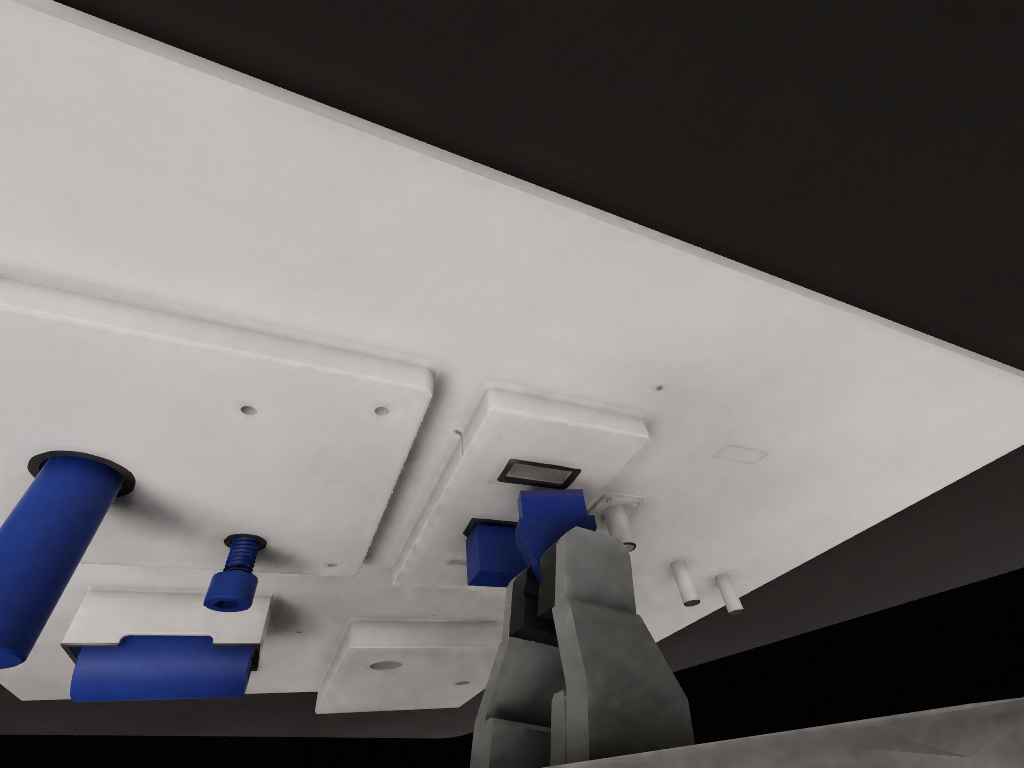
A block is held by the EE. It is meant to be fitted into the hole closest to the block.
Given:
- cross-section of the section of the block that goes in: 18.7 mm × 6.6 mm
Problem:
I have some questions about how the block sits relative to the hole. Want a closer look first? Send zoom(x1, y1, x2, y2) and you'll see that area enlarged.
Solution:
zoom(480, 440, 630, 590)
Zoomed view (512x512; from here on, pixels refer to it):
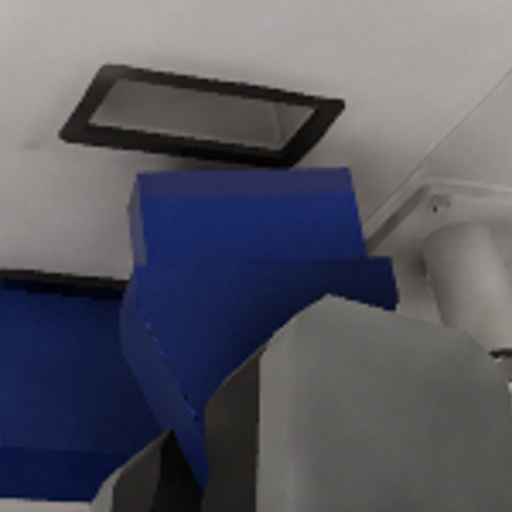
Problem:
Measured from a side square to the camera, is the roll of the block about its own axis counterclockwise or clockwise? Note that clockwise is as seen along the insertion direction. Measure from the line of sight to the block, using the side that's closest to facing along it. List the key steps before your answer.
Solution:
Across its leading end, its midline runs from (131, 190) to (341, 185)
Square to the camera, that would run from (131, 203) to (343, 172)
So it's rolled about 15° clockwise
Answer: clockwise
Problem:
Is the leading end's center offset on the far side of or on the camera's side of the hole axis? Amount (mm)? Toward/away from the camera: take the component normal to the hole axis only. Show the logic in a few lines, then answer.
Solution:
Leading end at (237, 188), hole at (204, 120)
Gap along the axis ≈ 6.7 mm
Pushed straight in, it lands at (225, 122)
Its miss has a component of 5.8 px away from the camera
Scale that way ≈ 6.0 px/mm
Offset = 5.8 / 6.0 = 1.0 mm
Answer: far side, 1.0 mm
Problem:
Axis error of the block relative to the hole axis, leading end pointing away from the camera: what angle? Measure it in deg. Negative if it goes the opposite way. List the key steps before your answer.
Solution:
If it were straight, the block would be seen about 60° from end-on
It's seen about 64° from end-on
Its back end leans 64 - 60 = 4° away from the camera, so its leading end points towards the camera
Answer: -4
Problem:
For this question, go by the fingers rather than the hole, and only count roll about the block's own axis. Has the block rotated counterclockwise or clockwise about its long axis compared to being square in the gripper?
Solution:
counterclockwise
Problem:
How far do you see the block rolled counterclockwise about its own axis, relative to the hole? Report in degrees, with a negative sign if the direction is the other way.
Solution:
16
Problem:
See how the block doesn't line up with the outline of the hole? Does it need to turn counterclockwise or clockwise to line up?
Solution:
clockwise
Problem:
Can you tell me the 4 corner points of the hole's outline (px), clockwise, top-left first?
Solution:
(118, 78), (325, 109), (282, 159), (81, 131)
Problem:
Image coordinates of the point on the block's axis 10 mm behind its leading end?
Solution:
(254, 297)
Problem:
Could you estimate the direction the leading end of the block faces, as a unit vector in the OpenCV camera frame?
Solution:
[-0.09, -0.76, 0.64]
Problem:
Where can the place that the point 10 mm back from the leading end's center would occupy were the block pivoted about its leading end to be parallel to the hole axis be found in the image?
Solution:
(256, 294)
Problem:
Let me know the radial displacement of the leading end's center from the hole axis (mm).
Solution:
2.1 mm
